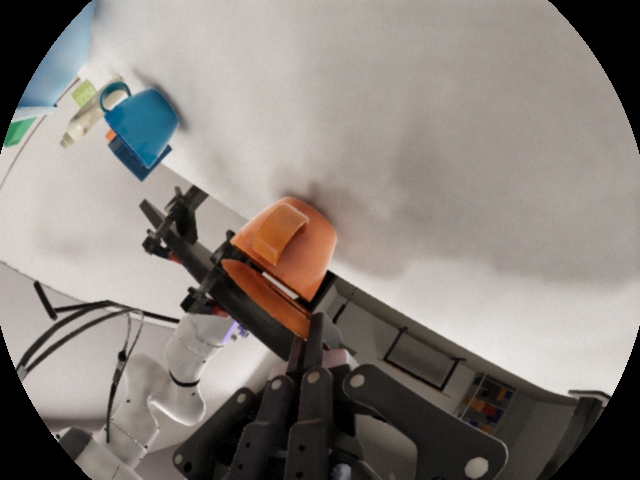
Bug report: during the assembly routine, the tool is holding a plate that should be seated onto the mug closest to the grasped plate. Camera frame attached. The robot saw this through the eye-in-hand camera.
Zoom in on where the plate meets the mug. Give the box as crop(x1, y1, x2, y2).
crop(180, 130, 400, 350)
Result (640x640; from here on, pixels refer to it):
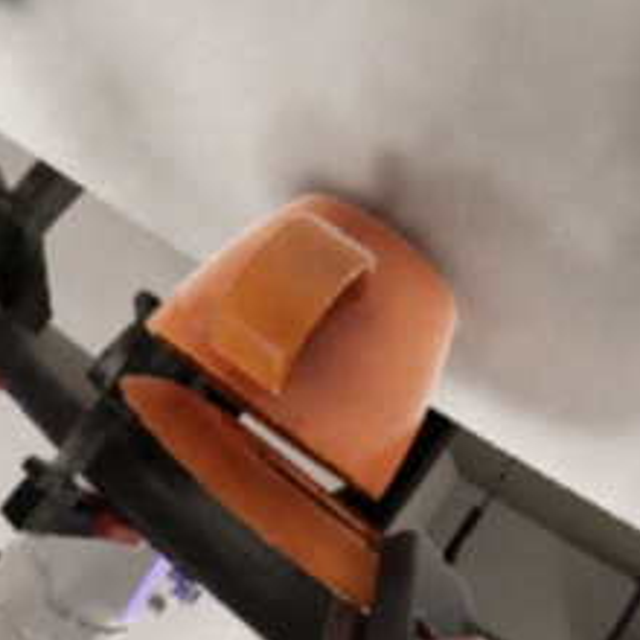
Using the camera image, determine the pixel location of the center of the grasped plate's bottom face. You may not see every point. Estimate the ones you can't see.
x=313, y=483
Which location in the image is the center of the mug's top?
x=258, y=416
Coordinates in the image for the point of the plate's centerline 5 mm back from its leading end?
x=299, y=500
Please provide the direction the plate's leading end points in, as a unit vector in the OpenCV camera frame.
[0.61, -0.75, 0.23]
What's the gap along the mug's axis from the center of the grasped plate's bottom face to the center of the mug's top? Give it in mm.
4.2 mm
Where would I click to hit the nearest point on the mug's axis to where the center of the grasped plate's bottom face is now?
x=245, y=433
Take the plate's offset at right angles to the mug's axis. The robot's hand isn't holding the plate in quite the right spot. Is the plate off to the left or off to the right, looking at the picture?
It's off to the right.
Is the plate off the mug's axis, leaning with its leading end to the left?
No
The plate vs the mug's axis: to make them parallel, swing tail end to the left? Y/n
No
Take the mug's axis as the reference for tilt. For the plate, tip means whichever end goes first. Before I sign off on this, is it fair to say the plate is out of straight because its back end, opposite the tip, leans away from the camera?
Yes
